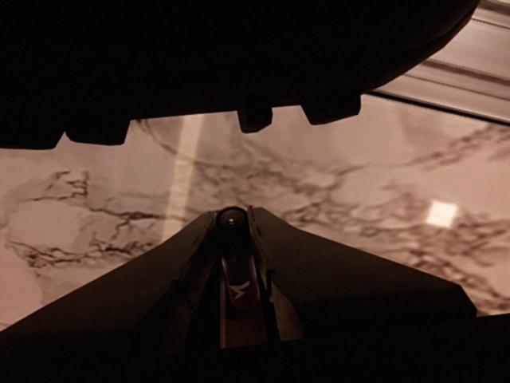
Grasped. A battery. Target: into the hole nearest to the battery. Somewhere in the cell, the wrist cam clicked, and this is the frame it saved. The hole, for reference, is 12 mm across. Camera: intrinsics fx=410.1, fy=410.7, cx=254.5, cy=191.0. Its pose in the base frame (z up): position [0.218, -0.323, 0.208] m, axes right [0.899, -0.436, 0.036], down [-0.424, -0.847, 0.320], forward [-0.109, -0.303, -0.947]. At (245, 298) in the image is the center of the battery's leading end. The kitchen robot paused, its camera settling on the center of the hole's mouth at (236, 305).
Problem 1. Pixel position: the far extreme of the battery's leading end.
(242, 286)
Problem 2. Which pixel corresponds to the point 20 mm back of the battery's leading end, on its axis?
(239, 266)
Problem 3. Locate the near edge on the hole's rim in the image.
(239, 320)
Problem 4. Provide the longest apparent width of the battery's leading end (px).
28 px
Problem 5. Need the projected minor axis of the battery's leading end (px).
25 px
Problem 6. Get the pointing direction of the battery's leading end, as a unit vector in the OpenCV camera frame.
[0.07, 0.71, 0.70]
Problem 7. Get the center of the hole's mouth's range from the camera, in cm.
15.2 cm
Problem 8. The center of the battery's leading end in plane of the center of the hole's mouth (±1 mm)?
Yes
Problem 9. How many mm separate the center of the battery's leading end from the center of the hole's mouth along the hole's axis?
0.1 mm
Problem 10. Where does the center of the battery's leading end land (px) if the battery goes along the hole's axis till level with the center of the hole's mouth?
(245, 298)
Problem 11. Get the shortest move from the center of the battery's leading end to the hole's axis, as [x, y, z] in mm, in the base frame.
[-3.4, 0.3, 1.9]
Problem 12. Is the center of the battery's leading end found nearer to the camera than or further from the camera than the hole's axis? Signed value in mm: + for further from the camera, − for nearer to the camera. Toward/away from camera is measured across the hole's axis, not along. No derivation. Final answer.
1.6
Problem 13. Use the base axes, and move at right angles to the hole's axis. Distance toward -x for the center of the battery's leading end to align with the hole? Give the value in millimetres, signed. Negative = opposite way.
3.4
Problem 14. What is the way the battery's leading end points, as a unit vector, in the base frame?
[-0.31, -0.85, -0.43]
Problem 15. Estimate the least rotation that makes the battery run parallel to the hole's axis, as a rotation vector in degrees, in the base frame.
[-1, 0, 1]
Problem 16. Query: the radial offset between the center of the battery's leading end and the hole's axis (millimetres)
3.9 mm
